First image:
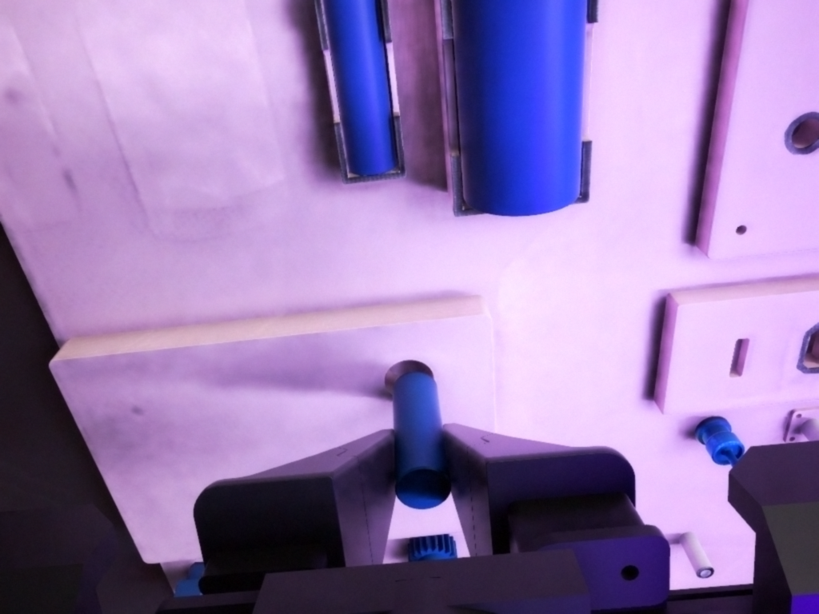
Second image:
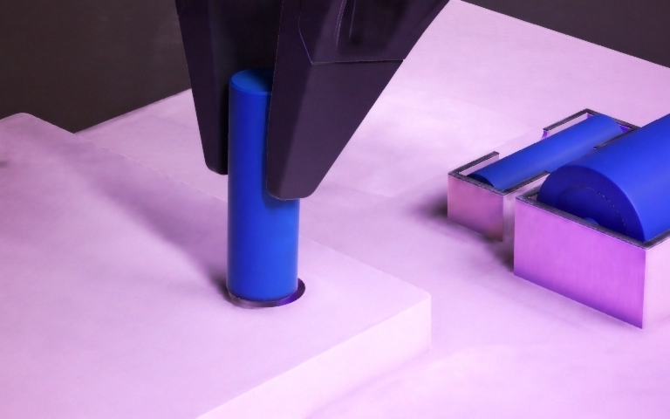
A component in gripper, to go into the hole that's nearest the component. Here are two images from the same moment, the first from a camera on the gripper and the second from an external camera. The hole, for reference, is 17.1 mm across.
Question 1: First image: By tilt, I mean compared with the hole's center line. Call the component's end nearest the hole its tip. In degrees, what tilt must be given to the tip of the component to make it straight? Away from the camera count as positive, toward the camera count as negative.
-4°
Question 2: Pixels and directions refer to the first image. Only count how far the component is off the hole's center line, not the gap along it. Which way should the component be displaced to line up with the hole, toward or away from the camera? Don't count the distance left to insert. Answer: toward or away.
toward
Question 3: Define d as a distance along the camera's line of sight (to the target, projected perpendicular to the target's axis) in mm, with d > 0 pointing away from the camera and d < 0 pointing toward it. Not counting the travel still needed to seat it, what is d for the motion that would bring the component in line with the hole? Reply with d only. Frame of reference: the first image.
-3
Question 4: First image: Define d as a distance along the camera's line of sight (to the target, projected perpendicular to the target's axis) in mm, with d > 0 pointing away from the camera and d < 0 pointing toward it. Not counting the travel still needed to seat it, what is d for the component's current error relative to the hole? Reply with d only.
3
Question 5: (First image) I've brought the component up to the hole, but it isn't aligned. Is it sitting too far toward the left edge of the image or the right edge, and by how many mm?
The right edge, 2 mm
